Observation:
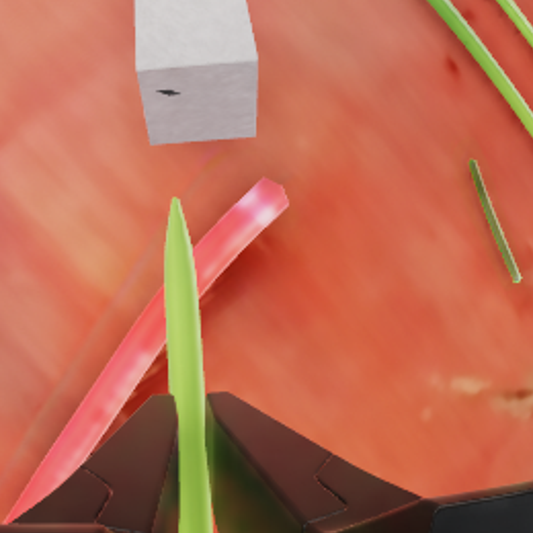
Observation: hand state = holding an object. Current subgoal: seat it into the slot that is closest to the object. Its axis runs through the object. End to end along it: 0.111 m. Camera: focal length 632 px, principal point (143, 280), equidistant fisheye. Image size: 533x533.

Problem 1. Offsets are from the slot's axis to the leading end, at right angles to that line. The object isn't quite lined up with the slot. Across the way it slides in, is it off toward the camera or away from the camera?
toward
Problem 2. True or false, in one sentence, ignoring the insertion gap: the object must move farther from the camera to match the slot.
True, it must move farther from the camera.
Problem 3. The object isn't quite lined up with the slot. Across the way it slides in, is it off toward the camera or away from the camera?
toward
